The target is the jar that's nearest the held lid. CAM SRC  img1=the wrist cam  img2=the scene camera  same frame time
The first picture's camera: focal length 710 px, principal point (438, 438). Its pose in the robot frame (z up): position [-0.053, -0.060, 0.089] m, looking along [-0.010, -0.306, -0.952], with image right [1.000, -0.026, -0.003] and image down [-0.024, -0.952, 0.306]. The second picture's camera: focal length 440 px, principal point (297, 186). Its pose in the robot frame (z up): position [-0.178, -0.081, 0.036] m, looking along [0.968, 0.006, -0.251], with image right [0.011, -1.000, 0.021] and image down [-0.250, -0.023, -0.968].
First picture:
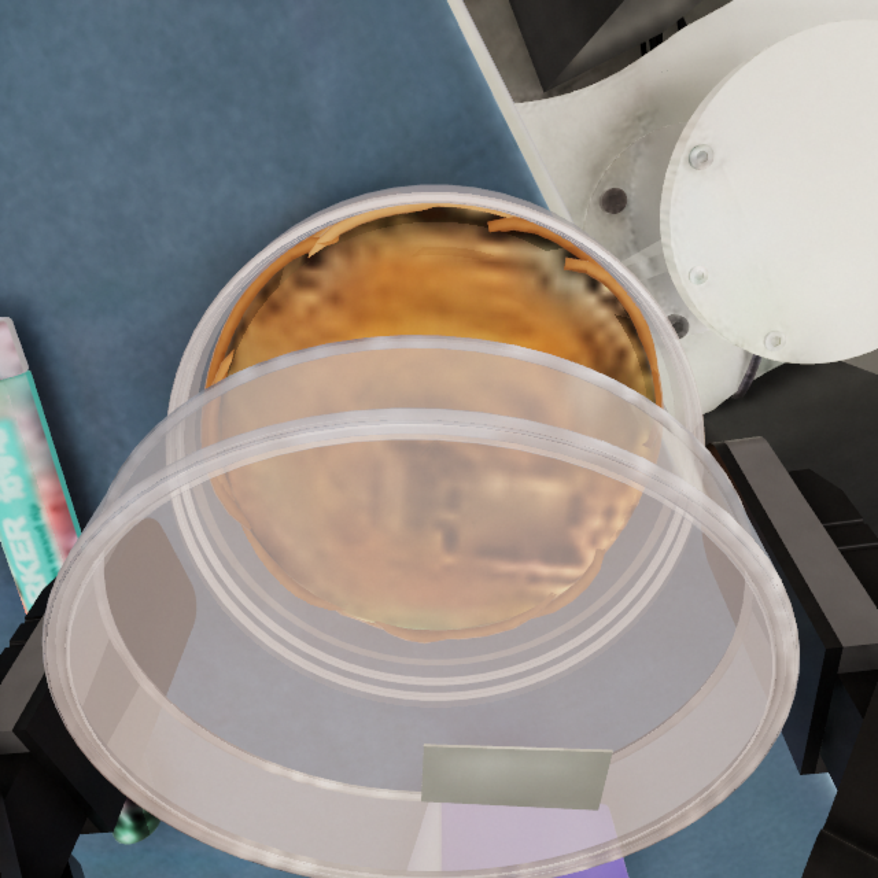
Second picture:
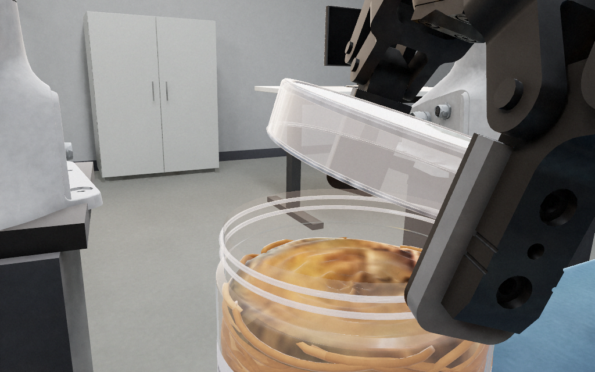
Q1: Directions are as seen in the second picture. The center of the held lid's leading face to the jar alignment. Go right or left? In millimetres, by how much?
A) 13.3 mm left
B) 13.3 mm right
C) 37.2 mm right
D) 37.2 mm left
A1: A
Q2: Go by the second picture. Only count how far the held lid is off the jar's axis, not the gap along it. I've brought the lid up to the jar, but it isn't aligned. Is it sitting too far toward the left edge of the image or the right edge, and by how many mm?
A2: The right edge, 13.3 mm
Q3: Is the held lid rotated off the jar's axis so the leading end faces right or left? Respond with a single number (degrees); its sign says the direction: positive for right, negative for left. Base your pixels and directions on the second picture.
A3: -17
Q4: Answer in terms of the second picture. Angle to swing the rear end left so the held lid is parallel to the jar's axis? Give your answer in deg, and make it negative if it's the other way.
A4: 17
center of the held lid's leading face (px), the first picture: (424, 622)
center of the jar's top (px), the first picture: (434, 476)
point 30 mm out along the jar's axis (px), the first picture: (432, 575)
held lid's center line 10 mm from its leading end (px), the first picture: (421, 688)
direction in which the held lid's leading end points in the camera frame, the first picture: [0.01, -0.57, 0.82]
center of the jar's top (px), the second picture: (355, 231)
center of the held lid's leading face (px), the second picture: (406, 174)
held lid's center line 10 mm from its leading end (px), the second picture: (419, 140)
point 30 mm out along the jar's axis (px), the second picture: (360, 130)
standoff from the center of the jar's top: 18.2 mm
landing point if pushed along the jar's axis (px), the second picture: (401, 234)
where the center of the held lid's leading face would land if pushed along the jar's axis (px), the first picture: (426, 557)
